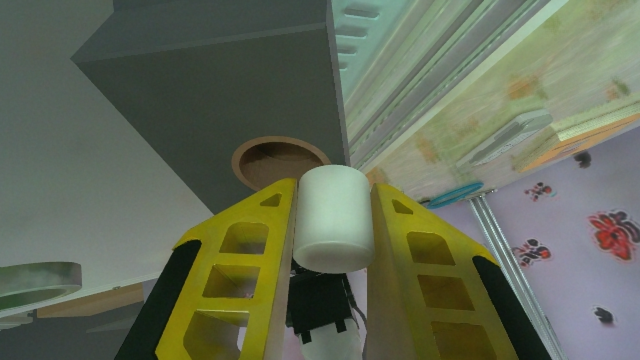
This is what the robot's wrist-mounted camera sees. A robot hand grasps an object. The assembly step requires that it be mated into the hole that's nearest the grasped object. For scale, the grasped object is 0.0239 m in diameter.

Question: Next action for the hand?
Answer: Shift the object 17.3 mm left and 5.8 mm closer to the camera. Then guide it straight in.
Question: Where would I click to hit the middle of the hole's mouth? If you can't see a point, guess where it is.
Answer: (282, 171)
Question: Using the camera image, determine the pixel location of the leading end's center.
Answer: (333, 187)
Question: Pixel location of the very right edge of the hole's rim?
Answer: (325, 174)
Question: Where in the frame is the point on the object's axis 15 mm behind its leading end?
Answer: (333, 226)
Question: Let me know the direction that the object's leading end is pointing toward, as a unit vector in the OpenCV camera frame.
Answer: [0.03, -0.81, 0.59]
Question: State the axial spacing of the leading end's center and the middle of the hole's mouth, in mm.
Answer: 0.7
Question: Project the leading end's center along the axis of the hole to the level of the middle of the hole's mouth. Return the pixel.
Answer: (333, 185)
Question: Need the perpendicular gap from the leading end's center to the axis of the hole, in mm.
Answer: 18.3
